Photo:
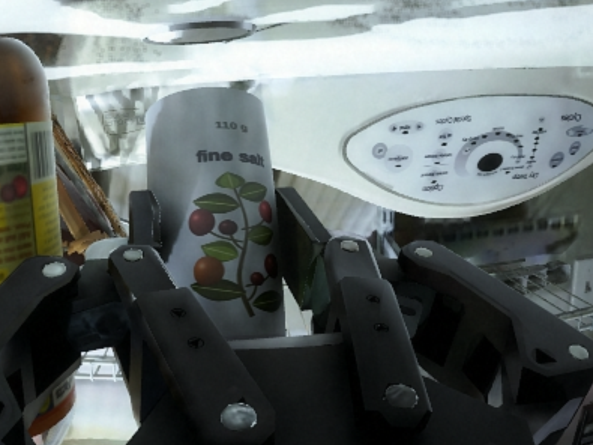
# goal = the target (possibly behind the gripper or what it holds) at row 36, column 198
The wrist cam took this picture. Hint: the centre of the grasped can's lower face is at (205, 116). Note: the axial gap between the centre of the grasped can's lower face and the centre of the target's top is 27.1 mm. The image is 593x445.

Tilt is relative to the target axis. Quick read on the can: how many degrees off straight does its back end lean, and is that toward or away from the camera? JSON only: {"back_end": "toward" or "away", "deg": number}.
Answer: {"back_end": "toward", "deg": 26}
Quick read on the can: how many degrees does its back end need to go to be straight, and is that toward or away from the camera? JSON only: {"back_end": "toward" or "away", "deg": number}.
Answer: {"back_end": "away", "deg": 26}
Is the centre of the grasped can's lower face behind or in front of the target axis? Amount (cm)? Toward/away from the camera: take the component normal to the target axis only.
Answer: Can't tell exactly from this view: somewhere between 1.4 cm in front and 0.2 cm behind. I'd look again from closer, or from another side.
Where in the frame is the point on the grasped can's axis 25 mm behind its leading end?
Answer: (210, 187)
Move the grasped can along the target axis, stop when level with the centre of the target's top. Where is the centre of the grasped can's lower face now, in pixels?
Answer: (199, 36)
